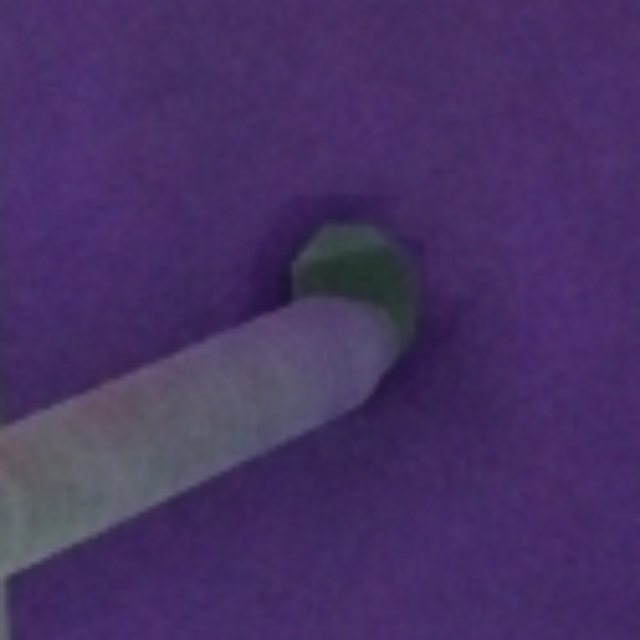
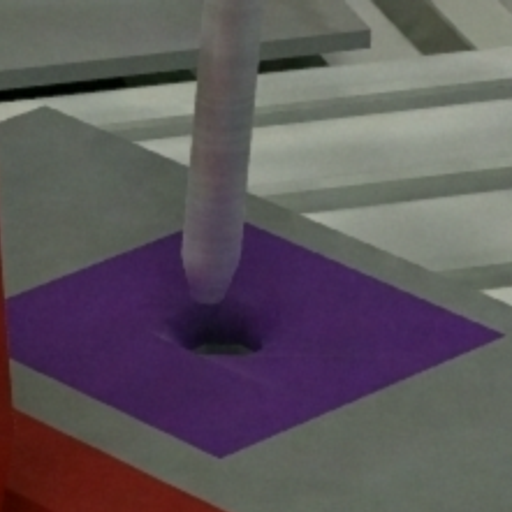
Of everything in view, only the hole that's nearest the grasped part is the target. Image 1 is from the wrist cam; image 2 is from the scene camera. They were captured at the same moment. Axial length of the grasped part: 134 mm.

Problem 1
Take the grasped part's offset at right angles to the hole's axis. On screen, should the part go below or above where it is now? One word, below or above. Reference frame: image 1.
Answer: above
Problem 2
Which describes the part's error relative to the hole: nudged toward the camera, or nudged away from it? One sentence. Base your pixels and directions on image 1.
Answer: It's nudged toward the camera.
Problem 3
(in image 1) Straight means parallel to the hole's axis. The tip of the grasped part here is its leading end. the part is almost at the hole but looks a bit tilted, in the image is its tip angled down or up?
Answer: its tip is angled up.
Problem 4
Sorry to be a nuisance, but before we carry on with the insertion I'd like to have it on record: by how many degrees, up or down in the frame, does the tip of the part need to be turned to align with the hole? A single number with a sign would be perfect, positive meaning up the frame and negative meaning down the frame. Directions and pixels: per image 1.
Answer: -5°
